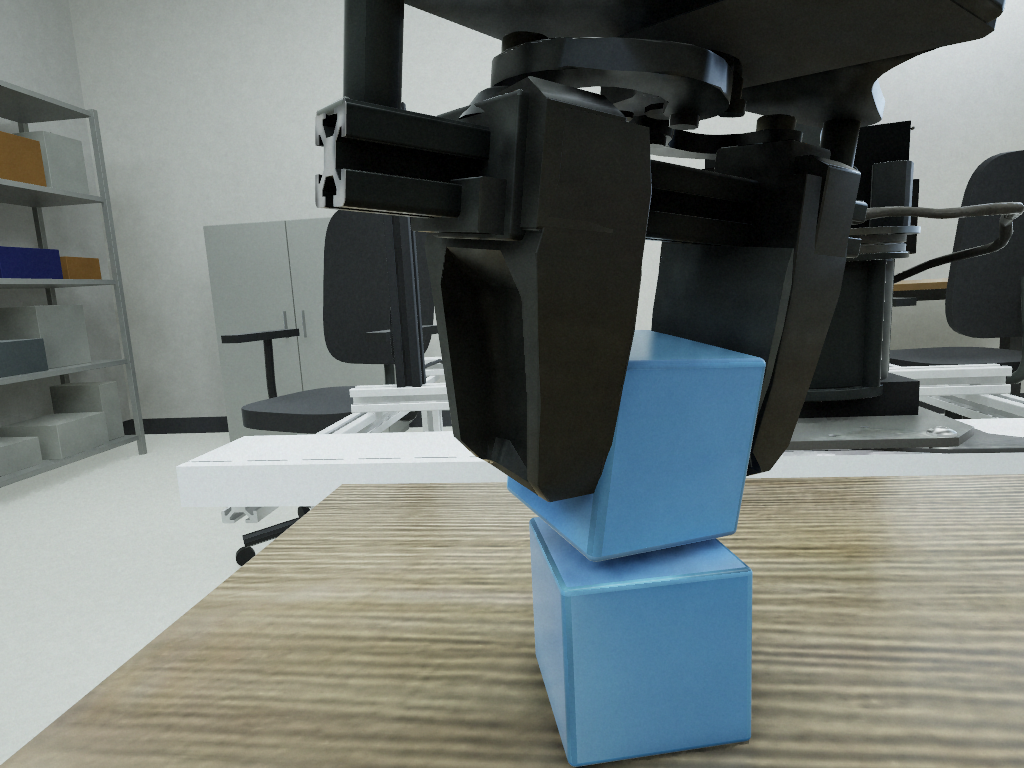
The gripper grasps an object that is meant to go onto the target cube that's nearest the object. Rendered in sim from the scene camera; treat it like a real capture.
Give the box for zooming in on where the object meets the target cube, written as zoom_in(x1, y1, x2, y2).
zoom_in(390, 280, 830, 720)
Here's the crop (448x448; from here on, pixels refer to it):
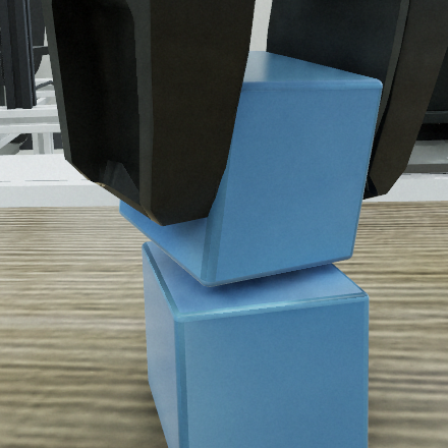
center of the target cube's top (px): (242, 264)
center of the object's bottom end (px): (229, 236)
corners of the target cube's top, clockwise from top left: (139, 240), (292, 225), (375, 294), (173, 317)
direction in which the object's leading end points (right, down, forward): [-0.08, 0.97, 0.23]
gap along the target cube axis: 4.1 mm
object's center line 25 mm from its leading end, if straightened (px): (225, 90)
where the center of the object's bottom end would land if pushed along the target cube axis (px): (230, 259)
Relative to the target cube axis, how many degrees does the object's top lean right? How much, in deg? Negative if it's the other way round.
8
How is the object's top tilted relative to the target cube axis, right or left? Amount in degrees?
right, 8°
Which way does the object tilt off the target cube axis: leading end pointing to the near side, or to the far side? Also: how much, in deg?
far side, 3°
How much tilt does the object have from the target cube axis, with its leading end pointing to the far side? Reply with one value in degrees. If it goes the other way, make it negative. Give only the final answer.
3
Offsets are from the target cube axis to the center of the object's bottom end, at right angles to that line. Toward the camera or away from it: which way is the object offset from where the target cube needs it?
Away
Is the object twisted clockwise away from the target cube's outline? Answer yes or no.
No
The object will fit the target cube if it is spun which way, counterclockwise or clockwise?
clockwise
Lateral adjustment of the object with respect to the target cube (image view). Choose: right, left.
Right
